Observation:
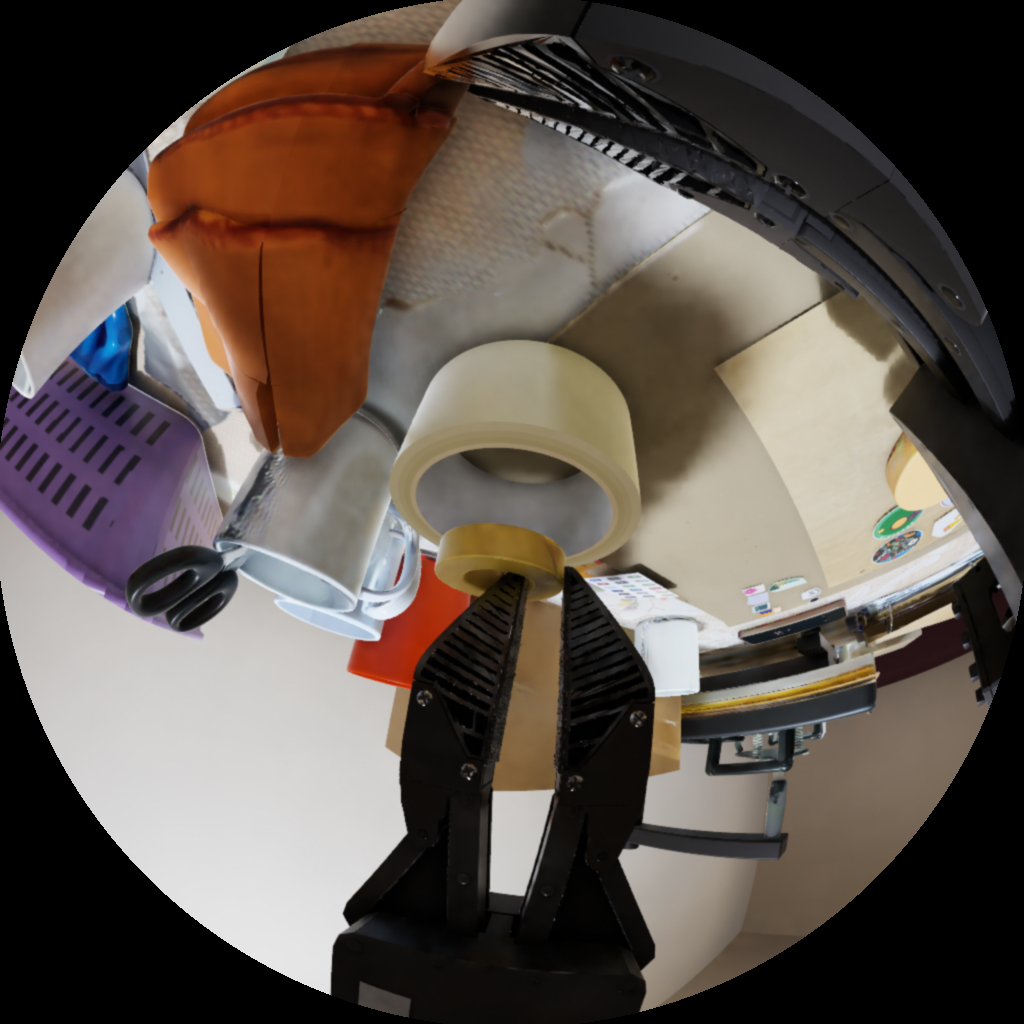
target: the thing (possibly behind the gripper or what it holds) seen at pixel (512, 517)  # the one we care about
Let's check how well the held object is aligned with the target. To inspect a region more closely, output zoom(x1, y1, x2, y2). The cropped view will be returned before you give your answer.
zoom(330, 360, 690, 720)
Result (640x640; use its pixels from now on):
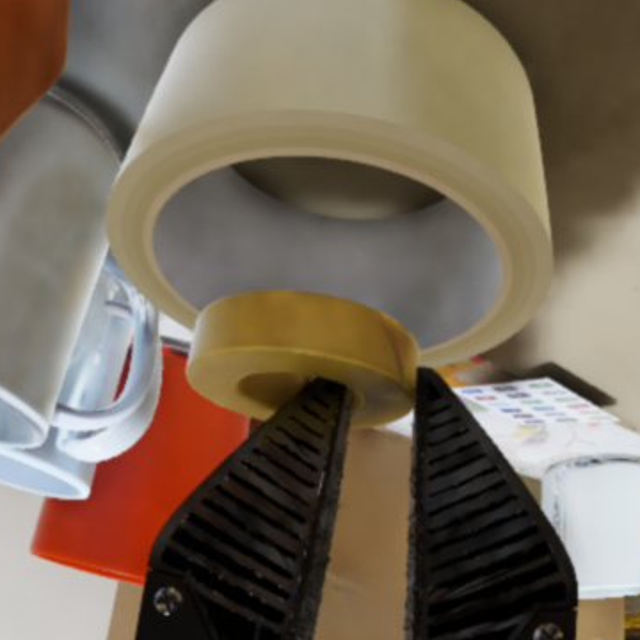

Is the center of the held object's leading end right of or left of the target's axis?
left

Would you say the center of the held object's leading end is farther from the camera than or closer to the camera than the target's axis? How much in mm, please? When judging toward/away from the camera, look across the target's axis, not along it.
4.3 mm farther

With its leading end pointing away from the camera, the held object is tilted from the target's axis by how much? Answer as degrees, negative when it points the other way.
-3

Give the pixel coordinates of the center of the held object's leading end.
[306, 342]

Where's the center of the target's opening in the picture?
[323, 279]

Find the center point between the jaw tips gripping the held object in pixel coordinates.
[384, 371]

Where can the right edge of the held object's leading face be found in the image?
[416, 357]

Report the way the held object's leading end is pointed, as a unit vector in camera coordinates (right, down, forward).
[0.12, -0.86, 0.50]

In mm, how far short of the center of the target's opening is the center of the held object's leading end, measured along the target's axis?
13.6 mm

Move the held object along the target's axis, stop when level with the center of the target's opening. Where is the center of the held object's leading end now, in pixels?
[315, 288]
